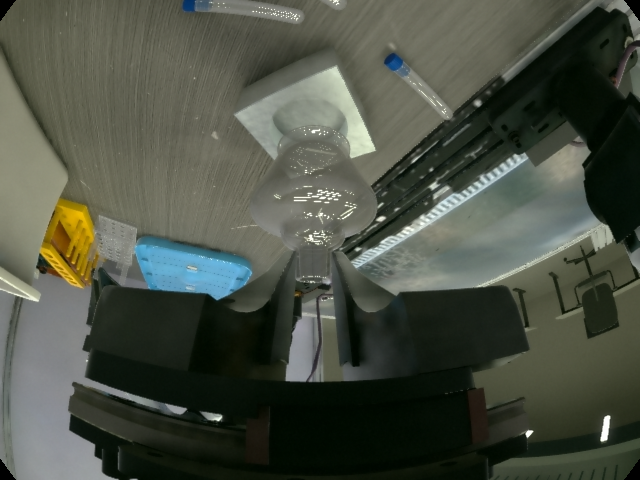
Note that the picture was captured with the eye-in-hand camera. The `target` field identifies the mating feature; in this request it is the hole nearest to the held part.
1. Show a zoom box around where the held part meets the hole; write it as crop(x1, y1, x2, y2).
crop(180, 20, 520, 360)
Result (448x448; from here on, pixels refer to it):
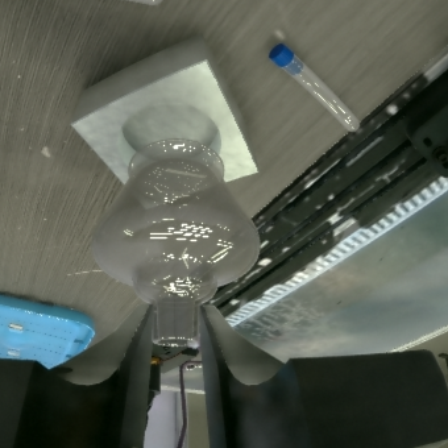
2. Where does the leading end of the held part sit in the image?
x=176, y=169
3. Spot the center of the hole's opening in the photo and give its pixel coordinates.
x=169, y=145
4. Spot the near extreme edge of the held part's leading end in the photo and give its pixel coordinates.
x=177, y=136
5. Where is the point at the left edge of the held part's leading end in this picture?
x=128, y=169
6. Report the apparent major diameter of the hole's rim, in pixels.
103 px
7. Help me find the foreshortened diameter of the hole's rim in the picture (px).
80 px
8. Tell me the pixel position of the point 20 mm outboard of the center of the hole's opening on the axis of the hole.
x=168, y=167
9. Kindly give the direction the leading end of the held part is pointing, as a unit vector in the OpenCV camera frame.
[0.00, -0.95, 0.32]
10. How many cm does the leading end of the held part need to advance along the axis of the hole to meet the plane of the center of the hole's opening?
2.92 cm
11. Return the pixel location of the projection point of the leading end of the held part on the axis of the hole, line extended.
x=168, y=178
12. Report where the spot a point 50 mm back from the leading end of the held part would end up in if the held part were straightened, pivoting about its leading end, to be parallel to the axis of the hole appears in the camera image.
x=176, y=245
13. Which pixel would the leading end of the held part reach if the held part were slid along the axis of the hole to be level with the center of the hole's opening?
x=176, y=136
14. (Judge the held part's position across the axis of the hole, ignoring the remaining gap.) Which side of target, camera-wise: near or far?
Near.
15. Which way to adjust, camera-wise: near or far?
Far.
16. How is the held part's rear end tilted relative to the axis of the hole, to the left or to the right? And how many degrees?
Left, 1°
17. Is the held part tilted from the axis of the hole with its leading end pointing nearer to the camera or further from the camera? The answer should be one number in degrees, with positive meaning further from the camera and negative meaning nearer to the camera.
-10
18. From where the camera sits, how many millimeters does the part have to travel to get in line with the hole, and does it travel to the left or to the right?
4.0 mm, to the left
